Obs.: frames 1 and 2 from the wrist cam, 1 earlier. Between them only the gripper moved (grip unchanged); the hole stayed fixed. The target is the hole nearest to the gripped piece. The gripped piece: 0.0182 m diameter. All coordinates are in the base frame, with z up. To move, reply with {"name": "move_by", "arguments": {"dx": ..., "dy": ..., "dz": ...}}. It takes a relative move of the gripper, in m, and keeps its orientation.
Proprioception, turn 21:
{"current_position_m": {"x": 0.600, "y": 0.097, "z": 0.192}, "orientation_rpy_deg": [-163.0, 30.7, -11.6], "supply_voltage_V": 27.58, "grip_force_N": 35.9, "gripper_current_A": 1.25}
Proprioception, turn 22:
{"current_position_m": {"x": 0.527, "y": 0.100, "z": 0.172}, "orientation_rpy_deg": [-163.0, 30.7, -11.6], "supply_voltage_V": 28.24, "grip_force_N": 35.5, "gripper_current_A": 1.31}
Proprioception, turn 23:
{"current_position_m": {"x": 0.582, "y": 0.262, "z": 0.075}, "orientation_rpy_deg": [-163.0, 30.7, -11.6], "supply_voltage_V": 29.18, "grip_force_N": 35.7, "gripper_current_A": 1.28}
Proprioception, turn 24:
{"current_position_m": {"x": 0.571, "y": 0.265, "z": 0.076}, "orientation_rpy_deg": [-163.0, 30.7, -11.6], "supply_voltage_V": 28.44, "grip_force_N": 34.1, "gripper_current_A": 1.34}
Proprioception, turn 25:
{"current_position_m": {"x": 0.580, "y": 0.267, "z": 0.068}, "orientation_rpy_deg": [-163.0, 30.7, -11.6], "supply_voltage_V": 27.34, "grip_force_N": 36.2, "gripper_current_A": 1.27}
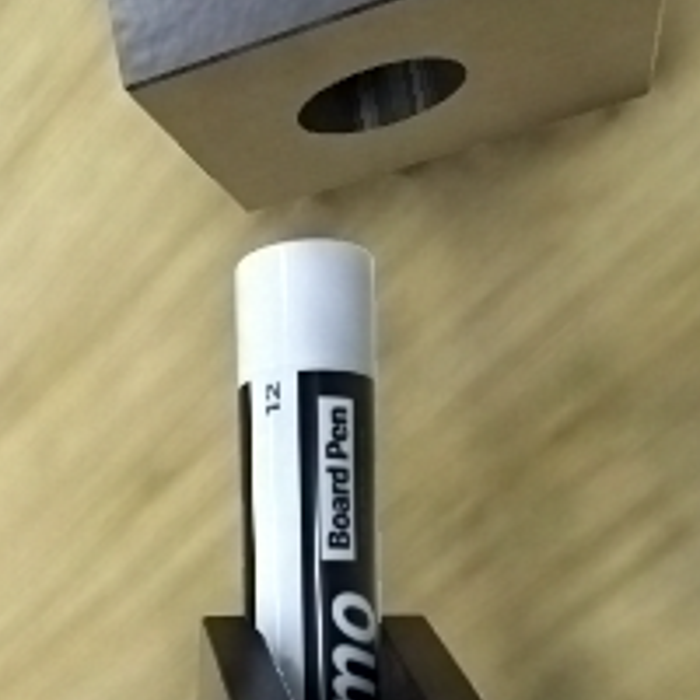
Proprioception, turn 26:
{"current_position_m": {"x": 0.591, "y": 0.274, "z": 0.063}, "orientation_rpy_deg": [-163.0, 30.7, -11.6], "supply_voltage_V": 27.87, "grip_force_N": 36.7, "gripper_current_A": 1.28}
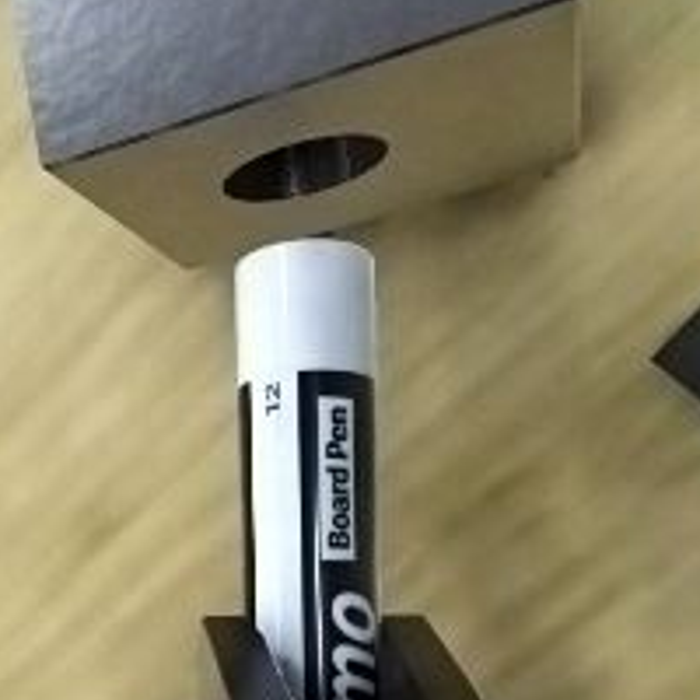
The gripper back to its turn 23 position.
{"name": "move_by", "arguments": {"dx": -0.009, "dy": -0.012, "dz": 0.012}}
